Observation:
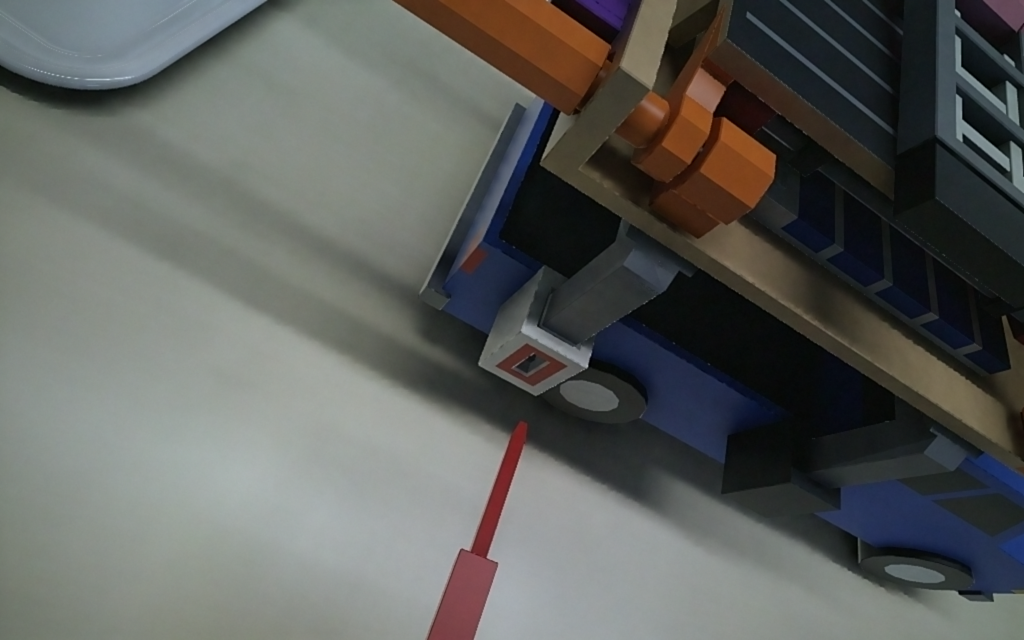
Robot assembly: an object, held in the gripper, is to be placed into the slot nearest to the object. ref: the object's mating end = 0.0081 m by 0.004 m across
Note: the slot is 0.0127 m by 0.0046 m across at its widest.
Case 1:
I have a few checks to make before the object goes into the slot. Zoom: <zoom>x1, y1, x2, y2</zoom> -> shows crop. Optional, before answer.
<zoom>420, 330, 640, 550</zoom>
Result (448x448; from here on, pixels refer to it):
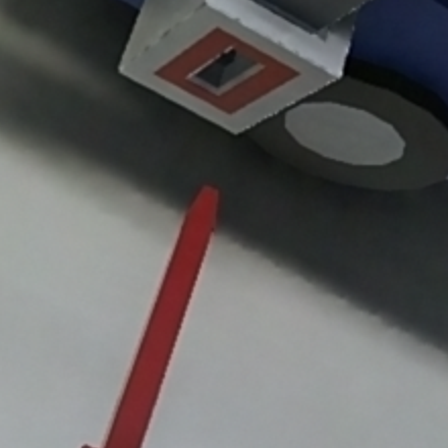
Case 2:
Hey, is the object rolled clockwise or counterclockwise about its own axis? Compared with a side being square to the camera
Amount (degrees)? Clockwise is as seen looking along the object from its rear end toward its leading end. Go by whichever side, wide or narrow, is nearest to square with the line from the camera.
3° clockwise
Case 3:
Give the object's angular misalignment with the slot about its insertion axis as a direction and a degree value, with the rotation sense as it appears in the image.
anticlockwise 18 deg
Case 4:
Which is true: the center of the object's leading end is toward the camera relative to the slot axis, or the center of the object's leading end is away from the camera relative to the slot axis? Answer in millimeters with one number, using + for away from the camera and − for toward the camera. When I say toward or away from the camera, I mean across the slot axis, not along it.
-2.6
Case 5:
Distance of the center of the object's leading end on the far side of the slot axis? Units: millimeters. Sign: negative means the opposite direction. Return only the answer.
-2.6
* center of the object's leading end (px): (207, 194)
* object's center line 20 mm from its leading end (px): (157, 337)
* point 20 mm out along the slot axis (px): (180, 196)
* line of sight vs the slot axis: 62°
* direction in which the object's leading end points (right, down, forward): [0.32, -0.80, 0.51]
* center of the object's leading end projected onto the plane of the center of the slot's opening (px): (249, 73)
